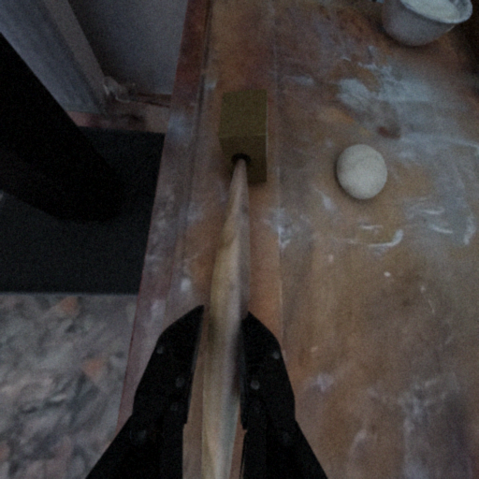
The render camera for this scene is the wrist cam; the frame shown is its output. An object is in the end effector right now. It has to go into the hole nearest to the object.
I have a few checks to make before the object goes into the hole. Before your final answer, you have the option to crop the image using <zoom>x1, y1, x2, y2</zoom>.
<zoom>190, 130, 290, 230</zoom>
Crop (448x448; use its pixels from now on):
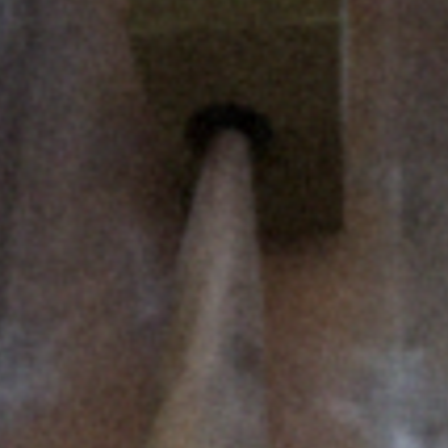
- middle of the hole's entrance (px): [229, 135]
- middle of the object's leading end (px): [229, 135]
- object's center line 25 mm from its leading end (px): [221, 235]
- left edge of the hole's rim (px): [184, 132]
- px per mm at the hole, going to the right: 4.4
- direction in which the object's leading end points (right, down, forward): [0.07, -0.97, 0.23]
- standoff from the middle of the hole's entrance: 2.0 mm
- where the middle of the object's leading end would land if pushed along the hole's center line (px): [229, 128]
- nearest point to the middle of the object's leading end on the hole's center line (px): [228, 143]
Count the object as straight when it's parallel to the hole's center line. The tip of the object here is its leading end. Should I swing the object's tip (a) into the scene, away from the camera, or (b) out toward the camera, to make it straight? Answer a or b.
a
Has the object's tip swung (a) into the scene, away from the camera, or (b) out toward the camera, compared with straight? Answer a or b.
b
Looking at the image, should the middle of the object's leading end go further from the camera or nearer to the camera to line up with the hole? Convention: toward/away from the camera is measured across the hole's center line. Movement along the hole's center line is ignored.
further
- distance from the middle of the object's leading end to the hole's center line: 2.6 mm
